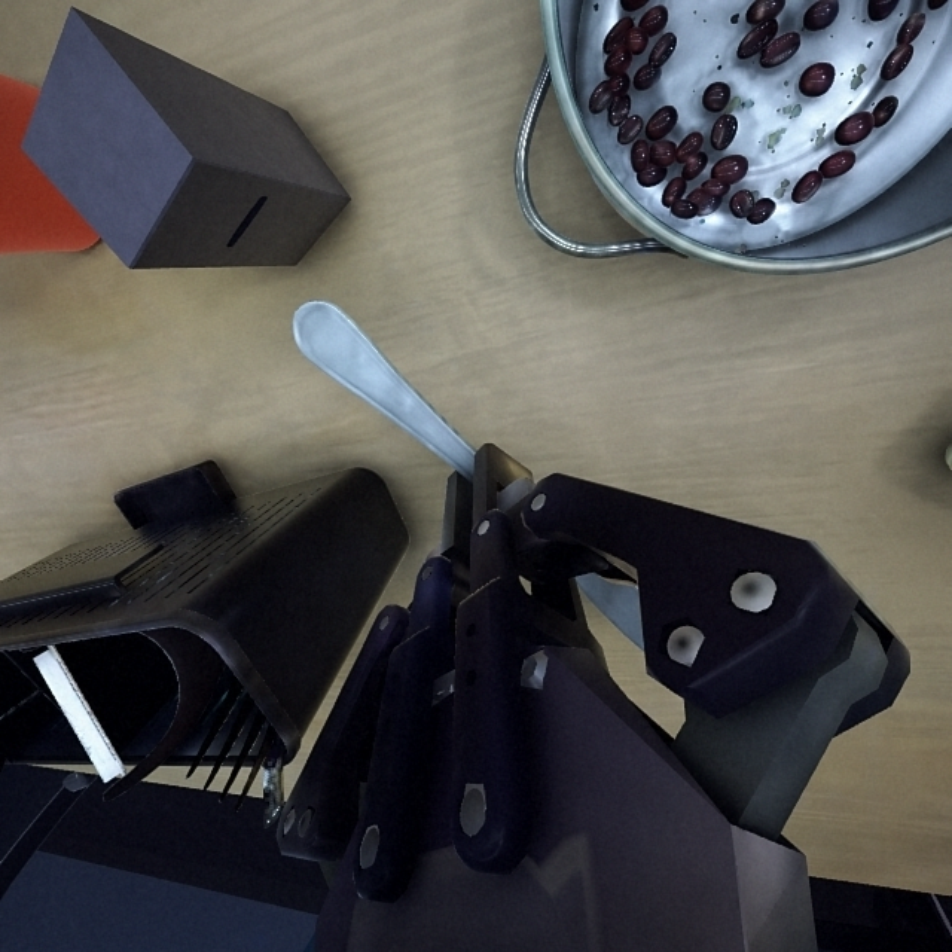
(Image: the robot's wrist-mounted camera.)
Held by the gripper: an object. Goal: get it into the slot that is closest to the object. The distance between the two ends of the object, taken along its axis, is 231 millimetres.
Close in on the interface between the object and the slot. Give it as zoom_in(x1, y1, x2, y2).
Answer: zoom_in(0, 60, 490, 550)
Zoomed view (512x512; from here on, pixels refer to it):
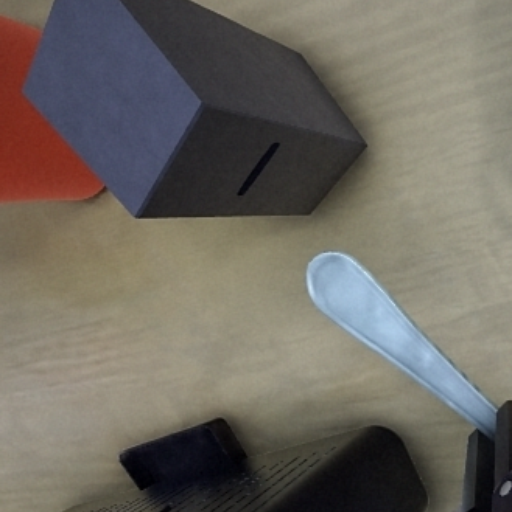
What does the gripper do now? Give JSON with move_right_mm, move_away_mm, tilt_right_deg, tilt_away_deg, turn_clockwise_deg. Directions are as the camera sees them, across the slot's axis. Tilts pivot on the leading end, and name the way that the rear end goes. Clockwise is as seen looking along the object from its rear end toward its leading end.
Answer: {"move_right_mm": 4.8, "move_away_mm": 6.2, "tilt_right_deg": -10, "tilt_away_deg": 2, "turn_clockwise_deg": 0}
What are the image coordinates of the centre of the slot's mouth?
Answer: [257, 170]
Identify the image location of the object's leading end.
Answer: [311, 262]
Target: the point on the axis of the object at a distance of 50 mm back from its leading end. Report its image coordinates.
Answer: [440, 377]
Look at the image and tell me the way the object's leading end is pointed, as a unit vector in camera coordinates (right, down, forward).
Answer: [-0.73, -0.65, -0.20]
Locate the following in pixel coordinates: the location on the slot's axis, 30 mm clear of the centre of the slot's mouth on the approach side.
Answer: [328, 257]
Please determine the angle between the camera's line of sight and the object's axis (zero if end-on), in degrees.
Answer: 72°
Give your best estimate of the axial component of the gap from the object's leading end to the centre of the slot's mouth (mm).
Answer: 30.1 mm
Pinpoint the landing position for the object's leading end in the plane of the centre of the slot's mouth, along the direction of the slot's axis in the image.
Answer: [236, 170]
